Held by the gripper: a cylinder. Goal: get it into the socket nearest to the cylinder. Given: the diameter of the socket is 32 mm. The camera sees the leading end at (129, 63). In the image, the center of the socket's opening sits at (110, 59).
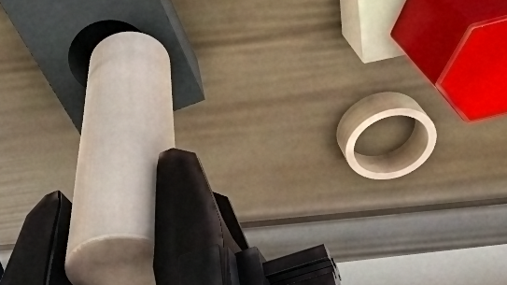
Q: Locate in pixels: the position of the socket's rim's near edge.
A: (112, 19)

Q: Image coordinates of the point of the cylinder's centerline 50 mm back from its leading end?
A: (125, 161)

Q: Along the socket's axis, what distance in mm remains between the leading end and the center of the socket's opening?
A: 3.0 mm

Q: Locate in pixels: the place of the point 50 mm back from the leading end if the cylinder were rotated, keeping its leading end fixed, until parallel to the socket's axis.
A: (127, 142)

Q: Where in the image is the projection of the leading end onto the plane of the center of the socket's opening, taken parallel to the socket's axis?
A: (130, 60)

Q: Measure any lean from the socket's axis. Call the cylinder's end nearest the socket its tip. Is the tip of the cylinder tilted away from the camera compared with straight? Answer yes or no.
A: no

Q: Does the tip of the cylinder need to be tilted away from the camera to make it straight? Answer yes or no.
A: yes

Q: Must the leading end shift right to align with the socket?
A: no

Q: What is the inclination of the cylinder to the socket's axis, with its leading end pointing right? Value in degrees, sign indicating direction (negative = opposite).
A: 0
